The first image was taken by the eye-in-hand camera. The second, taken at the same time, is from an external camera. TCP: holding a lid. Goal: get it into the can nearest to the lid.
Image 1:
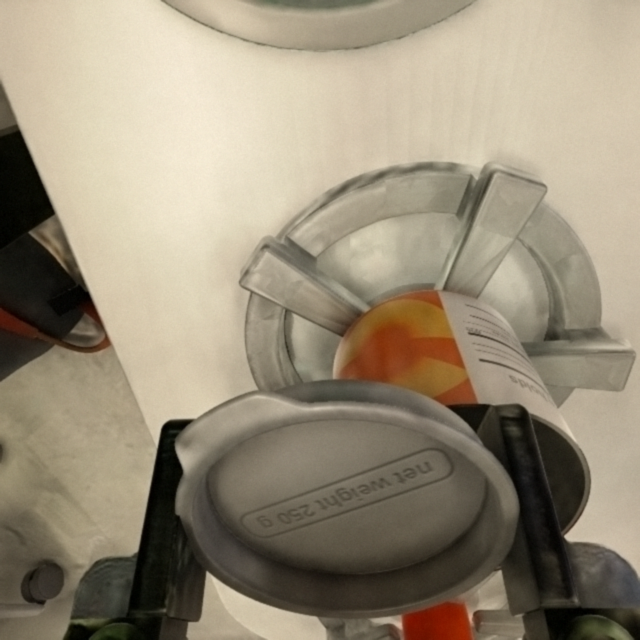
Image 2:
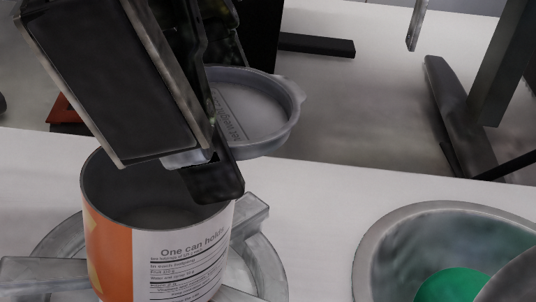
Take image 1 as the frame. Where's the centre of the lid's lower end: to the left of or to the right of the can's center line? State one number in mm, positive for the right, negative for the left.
-25.1
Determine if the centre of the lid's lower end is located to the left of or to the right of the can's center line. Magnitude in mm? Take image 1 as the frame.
Left, 25.1 mm
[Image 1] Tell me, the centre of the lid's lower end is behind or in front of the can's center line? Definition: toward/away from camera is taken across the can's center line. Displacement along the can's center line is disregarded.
In front
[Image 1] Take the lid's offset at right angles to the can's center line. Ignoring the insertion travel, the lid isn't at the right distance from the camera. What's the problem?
It's too close to the camera.
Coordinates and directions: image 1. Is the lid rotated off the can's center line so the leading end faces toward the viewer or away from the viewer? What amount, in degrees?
Toward, 1.7 degrees
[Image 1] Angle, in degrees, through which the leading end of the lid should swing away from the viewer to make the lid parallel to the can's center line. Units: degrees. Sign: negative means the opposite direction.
1.7
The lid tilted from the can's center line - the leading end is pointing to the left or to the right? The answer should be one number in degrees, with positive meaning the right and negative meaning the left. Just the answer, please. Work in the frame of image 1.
0.6
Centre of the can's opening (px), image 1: [456, 500]
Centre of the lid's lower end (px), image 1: [344, 490]
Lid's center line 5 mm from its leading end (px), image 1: [344, 511]
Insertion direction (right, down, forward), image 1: [0.04, -0.51, 0.86]
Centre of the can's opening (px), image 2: [160, 175]
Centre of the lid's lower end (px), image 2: [223, 118]
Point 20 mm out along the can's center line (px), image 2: [161, 137]
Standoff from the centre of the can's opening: 14.4 mm
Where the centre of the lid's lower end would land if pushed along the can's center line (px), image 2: [221, 144]
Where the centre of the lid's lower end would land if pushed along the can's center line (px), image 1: [344, 441]
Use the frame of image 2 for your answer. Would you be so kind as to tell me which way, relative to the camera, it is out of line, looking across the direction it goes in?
Away from the camera
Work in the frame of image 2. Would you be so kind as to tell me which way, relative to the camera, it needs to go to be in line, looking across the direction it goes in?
Toward the camera
